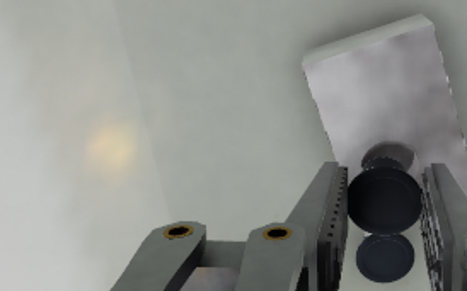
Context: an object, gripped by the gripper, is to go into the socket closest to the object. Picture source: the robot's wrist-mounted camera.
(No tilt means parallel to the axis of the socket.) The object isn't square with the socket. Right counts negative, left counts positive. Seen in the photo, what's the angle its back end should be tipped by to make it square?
-7°

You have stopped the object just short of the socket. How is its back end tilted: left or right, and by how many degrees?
Left, 7°

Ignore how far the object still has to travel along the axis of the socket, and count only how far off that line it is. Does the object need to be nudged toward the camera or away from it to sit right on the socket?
Away from it

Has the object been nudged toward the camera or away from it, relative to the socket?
Toward it

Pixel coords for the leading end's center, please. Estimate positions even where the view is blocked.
[383, 177]

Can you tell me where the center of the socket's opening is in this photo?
[389, 167]

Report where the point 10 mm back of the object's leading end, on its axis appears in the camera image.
[384, 192]

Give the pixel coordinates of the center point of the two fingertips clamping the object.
[384, 200]

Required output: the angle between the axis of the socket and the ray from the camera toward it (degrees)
27°

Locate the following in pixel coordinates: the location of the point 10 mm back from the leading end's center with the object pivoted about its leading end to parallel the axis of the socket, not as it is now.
[387, 191]

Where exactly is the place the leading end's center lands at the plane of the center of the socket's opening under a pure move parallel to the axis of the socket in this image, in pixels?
[380, 163]

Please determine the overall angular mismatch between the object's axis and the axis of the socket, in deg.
7°
